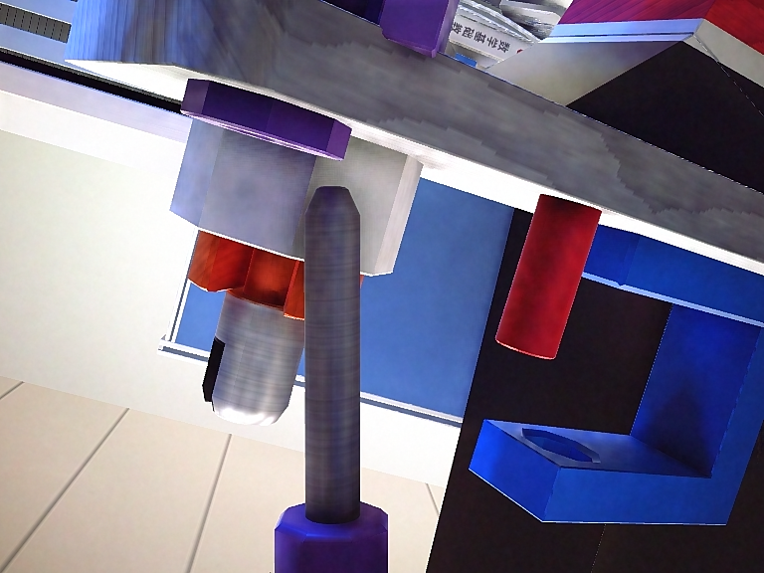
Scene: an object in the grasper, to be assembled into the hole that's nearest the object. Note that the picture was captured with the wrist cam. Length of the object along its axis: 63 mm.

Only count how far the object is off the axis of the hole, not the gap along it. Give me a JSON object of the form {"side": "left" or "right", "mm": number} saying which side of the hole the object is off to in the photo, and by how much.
{"side": "right", "mm": 9.5}
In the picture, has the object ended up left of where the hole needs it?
No
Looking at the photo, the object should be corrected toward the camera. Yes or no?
Yes
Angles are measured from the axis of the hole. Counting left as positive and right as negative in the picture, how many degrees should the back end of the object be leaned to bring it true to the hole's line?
16°
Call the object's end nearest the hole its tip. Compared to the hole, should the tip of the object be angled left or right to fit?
Right.
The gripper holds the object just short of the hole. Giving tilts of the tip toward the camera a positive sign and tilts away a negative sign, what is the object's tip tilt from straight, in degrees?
-5°
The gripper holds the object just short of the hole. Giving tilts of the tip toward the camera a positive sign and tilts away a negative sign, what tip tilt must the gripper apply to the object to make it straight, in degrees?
+5°
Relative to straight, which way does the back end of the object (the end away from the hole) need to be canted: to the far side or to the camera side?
Far side
